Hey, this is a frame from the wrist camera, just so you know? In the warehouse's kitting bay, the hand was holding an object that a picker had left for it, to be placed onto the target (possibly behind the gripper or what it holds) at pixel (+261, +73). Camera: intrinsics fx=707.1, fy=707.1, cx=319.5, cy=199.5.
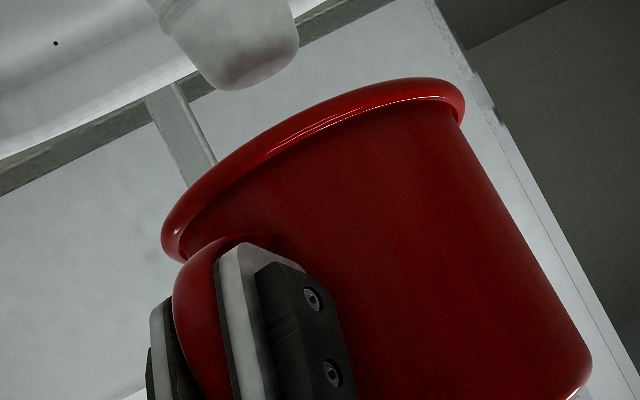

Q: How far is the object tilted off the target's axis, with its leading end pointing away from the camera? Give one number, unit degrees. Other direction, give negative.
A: 13.1
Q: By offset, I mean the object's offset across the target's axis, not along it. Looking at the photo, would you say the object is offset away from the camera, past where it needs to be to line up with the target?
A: Yes
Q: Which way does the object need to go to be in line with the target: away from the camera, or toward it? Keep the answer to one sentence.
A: It needs to go toward the camera.
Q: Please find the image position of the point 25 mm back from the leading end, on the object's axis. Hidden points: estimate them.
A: (352, 250)
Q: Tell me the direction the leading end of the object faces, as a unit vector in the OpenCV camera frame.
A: [-0.44, -0.85, 0.27]
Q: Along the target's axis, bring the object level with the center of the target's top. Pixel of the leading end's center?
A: (262, 76)
